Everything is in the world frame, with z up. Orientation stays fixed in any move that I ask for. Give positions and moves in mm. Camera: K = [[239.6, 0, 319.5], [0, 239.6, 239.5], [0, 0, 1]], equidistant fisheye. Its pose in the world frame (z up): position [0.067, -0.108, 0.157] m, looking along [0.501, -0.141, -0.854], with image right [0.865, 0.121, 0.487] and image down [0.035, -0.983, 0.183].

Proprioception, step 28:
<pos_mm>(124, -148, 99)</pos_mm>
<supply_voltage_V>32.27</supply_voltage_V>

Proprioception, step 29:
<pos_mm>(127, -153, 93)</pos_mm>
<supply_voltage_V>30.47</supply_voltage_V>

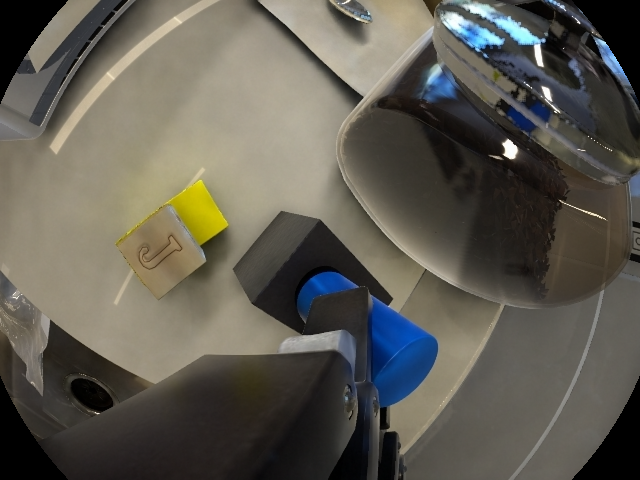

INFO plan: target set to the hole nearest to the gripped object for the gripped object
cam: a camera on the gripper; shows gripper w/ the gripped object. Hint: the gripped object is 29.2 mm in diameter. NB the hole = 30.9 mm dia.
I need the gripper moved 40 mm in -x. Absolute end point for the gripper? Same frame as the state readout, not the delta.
(87, -153, 93)
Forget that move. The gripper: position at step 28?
(124, -148, 99)
